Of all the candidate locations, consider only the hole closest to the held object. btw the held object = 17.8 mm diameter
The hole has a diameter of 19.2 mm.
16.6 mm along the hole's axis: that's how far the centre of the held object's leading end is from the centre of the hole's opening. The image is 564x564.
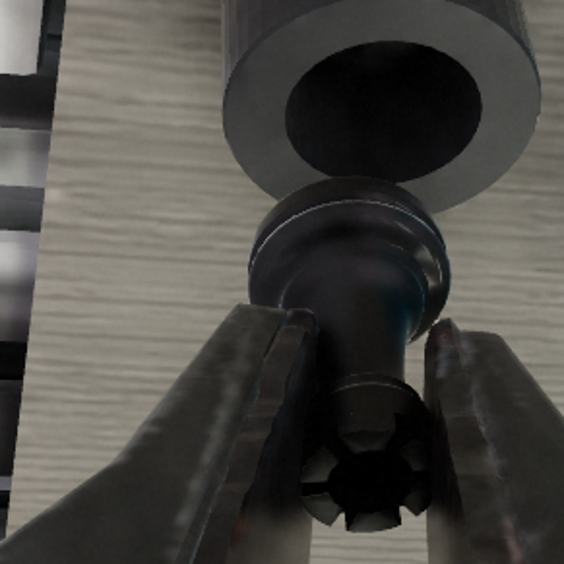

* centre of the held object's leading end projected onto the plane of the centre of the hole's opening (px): (335, 120)

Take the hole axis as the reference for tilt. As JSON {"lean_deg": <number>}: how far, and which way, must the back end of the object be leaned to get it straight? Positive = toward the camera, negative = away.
{"lean_deg": -8}
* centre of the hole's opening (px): (383, 115)
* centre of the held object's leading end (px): (346, 249)
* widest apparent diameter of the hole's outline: 198 px
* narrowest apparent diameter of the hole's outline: 142 px
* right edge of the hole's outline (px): (482, 105)

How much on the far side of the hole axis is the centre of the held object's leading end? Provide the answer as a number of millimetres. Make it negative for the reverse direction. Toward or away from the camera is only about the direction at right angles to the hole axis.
0.0

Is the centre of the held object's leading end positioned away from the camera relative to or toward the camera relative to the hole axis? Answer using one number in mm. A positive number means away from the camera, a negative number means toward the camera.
0.0
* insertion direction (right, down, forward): [-0.11, -0.61, 0.79]
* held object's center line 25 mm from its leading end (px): (368, 460)

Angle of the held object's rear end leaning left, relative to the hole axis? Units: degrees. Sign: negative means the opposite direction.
-1
